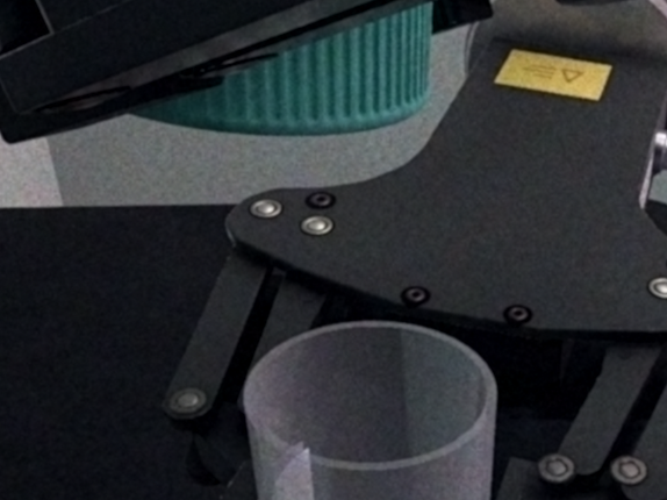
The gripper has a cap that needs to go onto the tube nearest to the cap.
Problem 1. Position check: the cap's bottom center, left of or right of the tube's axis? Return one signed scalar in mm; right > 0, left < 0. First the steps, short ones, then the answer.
Bottom at (253, 76), tube at (373, 387)
Gap along the axis ≈ 31.4 mm
Pushed straight on, it lands at (282, 341)
Its miss has a component of 87.7 px left
Scale that way ≈ 8.91 px/mm
Offset = 87.7 / 8.91 = 9.8 mm
Answer: -9.8
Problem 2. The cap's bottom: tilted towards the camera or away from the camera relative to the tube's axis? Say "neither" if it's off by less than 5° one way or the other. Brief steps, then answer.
If it were straight, the cap would be seen about 71° from end-on
It's seen about 74° from end-on
Its top leans 74 - 71 = 3° away from the camera, so its bottom points towards the camera
Answer: neither
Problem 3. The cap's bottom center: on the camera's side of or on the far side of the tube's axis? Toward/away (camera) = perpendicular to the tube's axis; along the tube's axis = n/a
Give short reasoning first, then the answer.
Bottom at (253, 76), tube at (373, 387)
Gap along the axis ≈ 31.4 mm
Pushed straight on, it lands at (282, 341)
Its miss has a component of 50.3 px away from the camera
Scale that way ≈ 4.92 px/mm
Offset = 50.3 / 4.92 = 10.2 mm
Answer: far side
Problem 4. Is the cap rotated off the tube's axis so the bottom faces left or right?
left
